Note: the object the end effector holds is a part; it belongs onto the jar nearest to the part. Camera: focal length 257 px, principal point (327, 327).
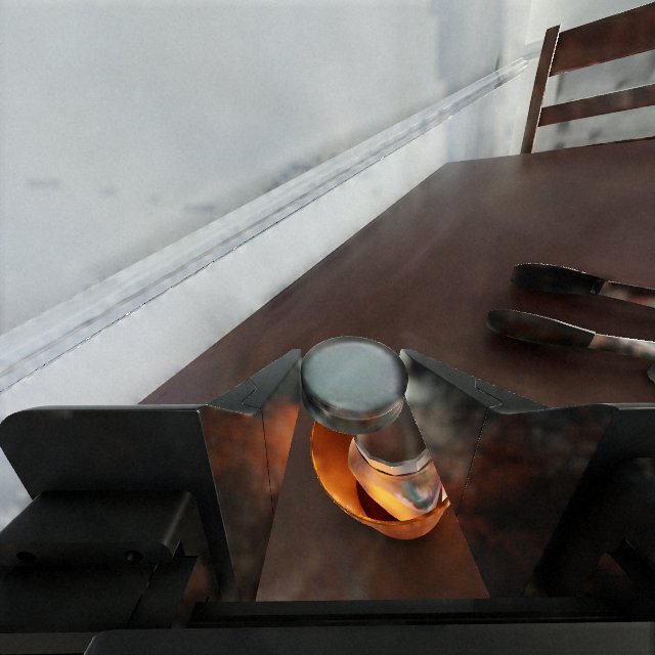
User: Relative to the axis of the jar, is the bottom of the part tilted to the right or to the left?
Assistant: Left

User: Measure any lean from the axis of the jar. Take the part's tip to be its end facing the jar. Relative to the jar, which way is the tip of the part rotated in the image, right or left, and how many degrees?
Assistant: Left, 17.3 degrees

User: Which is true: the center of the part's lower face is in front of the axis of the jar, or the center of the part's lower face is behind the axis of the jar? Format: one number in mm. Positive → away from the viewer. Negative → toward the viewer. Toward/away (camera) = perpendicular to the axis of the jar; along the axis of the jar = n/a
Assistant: 9

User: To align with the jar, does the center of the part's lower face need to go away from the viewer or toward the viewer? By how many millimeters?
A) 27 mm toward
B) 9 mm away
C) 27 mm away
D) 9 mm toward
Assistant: D

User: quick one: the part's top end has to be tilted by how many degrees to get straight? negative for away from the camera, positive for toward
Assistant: +5.6°

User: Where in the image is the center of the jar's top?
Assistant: (392, 422)

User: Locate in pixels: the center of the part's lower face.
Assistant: (351, 389)

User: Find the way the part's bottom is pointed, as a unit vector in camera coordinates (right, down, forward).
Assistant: [-0.01, 0.83, 0.56]

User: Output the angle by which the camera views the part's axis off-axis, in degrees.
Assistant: 42.6

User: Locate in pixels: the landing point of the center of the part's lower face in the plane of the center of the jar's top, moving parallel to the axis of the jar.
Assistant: (359, 411)

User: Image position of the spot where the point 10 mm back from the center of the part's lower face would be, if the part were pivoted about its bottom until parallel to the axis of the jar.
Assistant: (346, 375)
